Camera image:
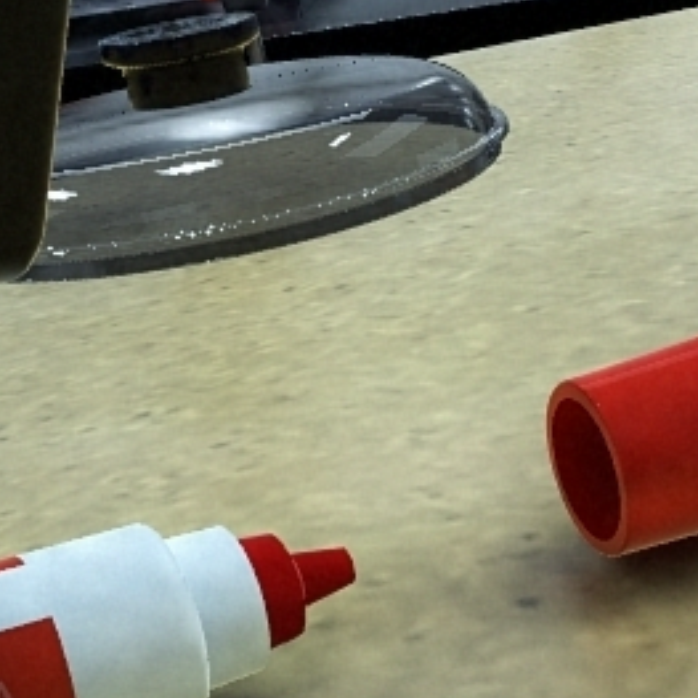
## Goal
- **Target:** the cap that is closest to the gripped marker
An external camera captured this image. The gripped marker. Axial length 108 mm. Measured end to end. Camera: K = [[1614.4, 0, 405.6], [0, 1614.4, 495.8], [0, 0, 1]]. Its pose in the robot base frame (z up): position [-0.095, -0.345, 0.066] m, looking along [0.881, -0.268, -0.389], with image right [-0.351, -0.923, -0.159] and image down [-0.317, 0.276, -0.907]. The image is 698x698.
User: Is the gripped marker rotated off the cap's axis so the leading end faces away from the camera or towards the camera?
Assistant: away
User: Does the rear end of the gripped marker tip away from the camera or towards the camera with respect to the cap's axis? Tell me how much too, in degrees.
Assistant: towards, 9 degrees
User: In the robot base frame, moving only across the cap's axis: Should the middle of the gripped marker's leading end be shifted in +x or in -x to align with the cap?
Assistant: +x
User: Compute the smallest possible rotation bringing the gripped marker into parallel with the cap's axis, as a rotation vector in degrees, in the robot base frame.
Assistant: [-4, 0, -8]
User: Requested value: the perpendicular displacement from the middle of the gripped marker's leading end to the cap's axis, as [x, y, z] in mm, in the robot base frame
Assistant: [3.1, 0.0, 0.6]
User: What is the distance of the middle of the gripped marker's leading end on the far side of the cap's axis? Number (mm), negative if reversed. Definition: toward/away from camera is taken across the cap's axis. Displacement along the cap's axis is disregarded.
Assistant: -3
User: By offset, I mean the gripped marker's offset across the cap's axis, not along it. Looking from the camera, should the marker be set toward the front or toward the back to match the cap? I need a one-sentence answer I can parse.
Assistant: It should be set toward the back.
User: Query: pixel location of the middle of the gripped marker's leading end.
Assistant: (346,565)
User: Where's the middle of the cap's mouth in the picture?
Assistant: (585,469)
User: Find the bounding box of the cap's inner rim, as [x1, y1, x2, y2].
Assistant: [552, 397, 620, 540]
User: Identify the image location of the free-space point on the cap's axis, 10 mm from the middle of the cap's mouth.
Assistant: (483,500)
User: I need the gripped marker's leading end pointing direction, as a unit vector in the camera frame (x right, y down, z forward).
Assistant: [0.87, -0.26, 0.42]
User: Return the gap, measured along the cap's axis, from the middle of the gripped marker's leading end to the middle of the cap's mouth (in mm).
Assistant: 24 mm
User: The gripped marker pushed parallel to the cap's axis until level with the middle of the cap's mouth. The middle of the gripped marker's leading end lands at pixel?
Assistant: (601,487)
